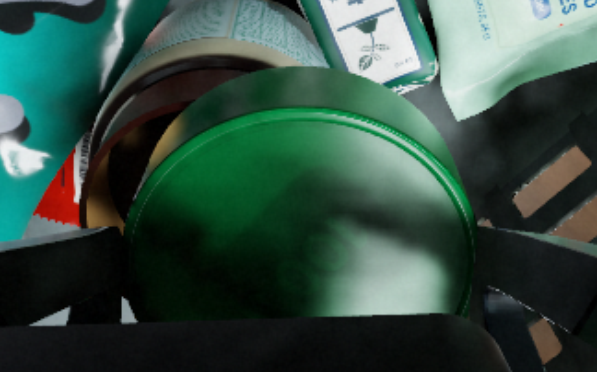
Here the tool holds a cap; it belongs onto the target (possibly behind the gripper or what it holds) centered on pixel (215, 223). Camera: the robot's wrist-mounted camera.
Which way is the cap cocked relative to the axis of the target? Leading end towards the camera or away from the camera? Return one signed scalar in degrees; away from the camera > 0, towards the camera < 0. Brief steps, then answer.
Leading end at [301, 217]
20 mm back along its center line: [301, 273]
If it were straight, that would be at [304, 274]
The difference has a component of 1.1 px towards the camera
At about 4.49 px/mm, that's 1.1 / 4.49 = 0.2 mm
Its rear end leans asin(0.2 / 20) = 1° that way, so its leading end points away from the camera
So: +1

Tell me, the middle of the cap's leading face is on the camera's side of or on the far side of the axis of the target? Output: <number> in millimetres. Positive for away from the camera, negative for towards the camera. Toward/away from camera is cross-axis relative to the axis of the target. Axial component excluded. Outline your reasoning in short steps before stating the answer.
Leading end at [301, 217], target at [215, 223]
Gap along the axis ≈ 5.5 mm
Pushed straight on, it lands at [301, 203]
Its miss has a component of 24.4 px towards the camera
Scale that way ≈ 3.93 px/mm
Offset = 24.4 / 3.93 = 6.2 mm
So: -6.2

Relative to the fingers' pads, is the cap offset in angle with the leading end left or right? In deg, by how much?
Left, 1 degree
